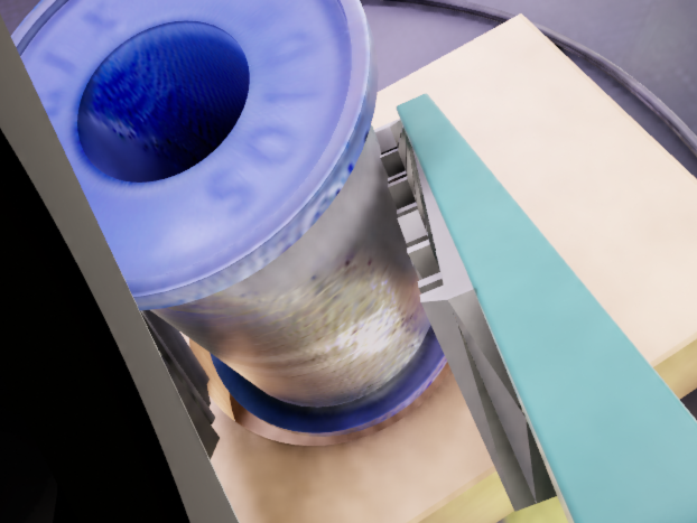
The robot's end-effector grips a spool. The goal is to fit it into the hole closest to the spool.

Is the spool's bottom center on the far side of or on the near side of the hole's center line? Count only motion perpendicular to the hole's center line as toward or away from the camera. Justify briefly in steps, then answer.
Bottom at (335, 306), hole at (326, 310)
Gap along the axis ≈ 4.4 mm
Pushed straight in, it lands at (339, 319)
Its miss has a component of 13.0 px to the near side
Scale that way ≈ 5.67 px/mm
Offset = 13.0 / 5.67 = 2.3 mm
Answer: near side
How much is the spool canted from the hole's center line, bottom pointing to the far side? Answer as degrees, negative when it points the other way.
+3
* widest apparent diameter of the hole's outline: 284 px
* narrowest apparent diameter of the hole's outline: 244 px
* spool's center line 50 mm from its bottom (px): (171, 108)
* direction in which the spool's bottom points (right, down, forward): [0.25, 0.35, 0.90]
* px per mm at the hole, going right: 6.5
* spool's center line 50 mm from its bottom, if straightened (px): (249, 56)
